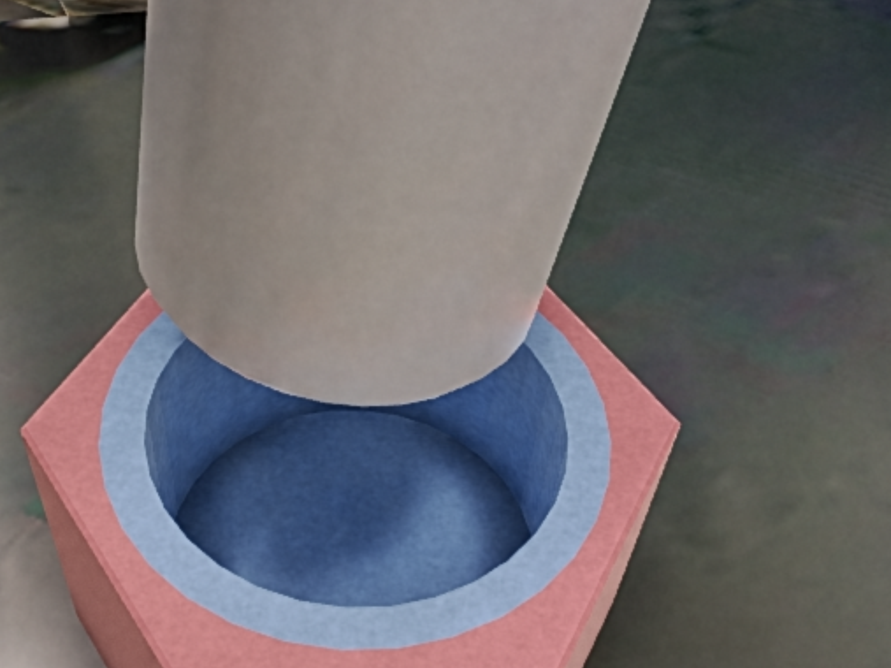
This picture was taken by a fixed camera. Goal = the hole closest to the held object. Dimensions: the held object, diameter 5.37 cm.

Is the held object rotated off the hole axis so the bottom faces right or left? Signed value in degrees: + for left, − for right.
8
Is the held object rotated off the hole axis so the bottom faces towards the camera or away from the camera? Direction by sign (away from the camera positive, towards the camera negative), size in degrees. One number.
-6
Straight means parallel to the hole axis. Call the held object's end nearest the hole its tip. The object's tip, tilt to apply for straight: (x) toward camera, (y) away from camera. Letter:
y
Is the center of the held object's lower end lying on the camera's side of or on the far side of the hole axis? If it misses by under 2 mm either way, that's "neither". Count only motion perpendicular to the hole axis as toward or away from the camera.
far side
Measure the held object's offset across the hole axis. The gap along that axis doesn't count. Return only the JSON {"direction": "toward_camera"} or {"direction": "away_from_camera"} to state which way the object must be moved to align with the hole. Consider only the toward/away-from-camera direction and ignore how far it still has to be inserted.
{"direction": "toward_camera"}
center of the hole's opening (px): [358, 424]
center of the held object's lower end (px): [337, 274]
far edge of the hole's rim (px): [362, 274]
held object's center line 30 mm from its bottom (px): [378, 77]
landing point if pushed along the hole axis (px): [336, 317]
